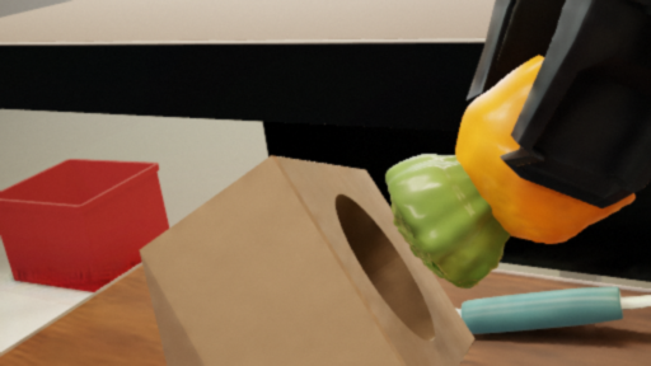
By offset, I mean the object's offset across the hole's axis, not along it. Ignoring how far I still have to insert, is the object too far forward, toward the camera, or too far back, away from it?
It's too far back.
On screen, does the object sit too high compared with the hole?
Yes
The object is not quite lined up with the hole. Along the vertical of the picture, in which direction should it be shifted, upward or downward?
Downward
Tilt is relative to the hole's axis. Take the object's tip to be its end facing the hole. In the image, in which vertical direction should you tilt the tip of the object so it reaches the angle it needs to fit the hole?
Down
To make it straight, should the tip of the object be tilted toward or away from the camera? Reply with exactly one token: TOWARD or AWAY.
AWAY
